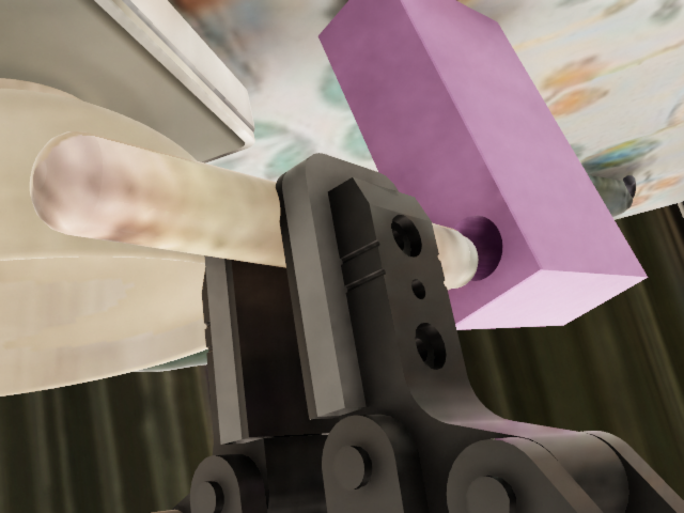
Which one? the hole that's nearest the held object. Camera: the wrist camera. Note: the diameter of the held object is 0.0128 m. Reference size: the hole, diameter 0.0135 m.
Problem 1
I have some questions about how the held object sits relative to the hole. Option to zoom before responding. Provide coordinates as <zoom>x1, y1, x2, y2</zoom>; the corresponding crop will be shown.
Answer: <zoom>380, 190, 530, 340</zoom>
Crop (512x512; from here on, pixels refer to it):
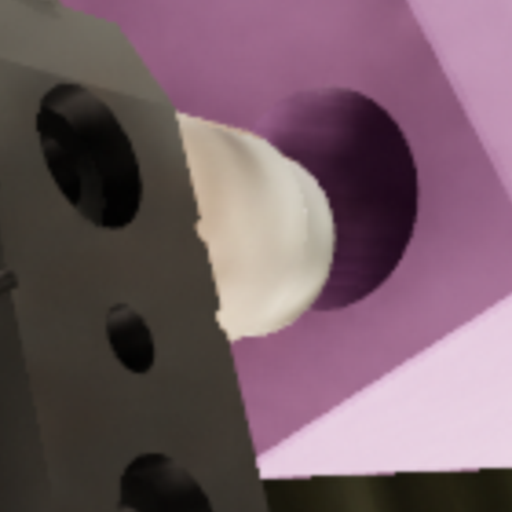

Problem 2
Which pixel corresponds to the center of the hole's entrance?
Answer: [320, 198]

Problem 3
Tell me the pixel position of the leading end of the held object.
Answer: [265, 246]

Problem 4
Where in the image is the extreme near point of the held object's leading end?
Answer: [344, 254]

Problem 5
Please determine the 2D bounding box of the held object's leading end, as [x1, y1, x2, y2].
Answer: [191, 155, 344, 338]

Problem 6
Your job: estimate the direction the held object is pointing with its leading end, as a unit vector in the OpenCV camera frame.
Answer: [0.69, 0.12, 0.72]

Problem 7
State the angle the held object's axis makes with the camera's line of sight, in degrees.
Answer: 35.1°

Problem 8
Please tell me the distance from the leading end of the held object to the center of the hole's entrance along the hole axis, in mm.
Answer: 2.2 mm

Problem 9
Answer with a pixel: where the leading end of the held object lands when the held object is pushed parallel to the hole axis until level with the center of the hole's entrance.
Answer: [286, 248]

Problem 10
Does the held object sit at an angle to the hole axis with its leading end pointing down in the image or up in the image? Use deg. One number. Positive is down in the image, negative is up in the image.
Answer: 4.4

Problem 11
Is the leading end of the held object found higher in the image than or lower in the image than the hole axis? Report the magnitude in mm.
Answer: Lower, 3.2 mm

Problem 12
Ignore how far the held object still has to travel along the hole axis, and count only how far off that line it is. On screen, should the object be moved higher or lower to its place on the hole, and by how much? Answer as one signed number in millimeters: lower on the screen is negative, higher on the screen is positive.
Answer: +3.2 mm

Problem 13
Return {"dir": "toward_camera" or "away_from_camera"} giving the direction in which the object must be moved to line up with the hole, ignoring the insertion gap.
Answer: {"dir": "toward_camera"}

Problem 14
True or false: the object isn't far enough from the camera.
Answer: False
